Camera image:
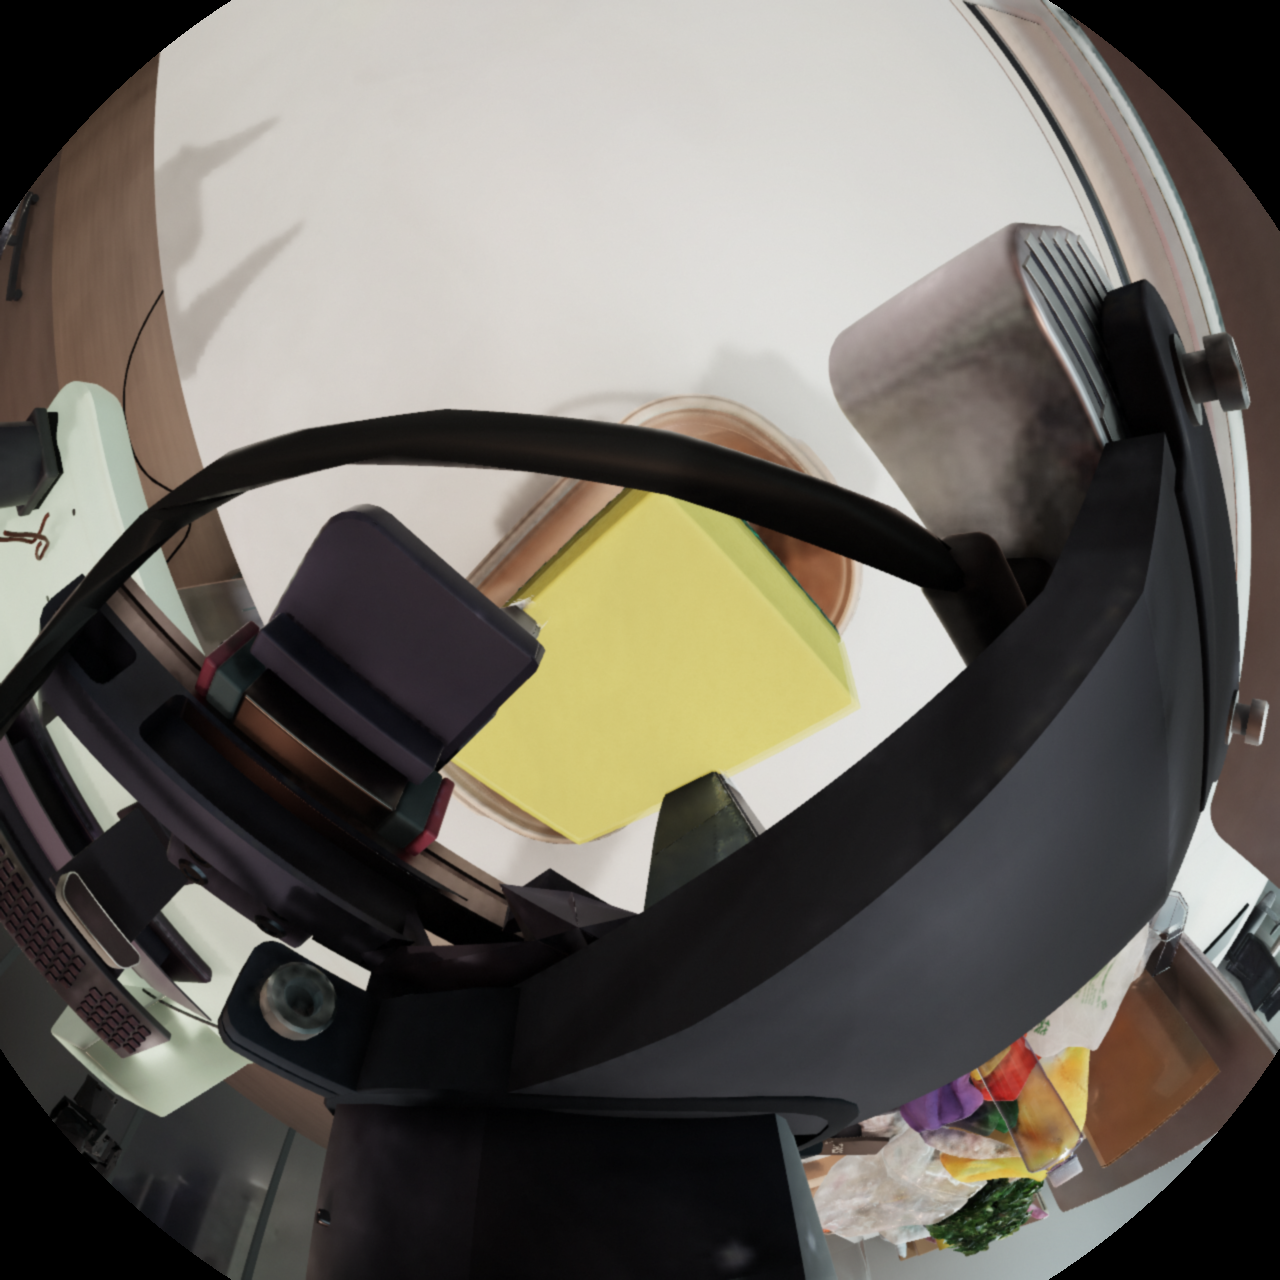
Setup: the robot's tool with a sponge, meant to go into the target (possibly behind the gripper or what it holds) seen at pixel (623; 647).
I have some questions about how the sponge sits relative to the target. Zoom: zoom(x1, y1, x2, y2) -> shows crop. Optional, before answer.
zoom(150, 340, 910, 1100)
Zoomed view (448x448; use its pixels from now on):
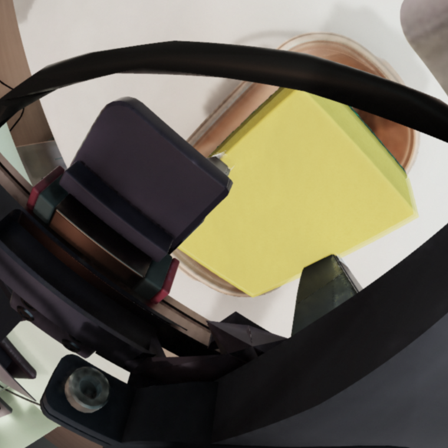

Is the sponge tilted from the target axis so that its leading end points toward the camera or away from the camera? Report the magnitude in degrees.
Toward, 19°

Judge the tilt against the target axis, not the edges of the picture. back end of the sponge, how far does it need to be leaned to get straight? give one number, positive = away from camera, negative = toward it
-19°

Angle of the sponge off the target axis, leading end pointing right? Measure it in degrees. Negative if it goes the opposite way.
11

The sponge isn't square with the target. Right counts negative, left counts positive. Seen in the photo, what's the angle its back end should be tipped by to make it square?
-11°

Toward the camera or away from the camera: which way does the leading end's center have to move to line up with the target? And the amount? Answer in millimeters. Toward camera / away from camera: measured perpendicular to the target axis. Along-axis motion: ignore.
Away, 10.6 mm

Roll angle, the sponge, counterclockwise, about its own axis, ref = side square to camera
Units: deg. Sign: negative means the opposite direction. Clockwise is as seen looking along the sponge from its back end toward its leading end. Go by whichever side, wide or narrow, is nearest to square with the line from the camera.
-32
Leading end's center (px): x=280, y=179
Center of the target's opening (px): x=278, y=181
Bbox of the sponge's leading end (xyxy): [174, 58, 407, 255]
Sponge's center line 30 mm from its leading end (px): x=268, y=221
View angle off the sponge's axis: 38°
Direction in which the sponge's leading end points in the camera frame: [0.14, -0.59, 0.79]
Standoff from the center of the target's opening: 29.2 mm
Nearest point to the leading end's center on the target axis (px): x=279, y=199
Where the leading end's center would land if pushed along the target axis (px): x=279, y=164
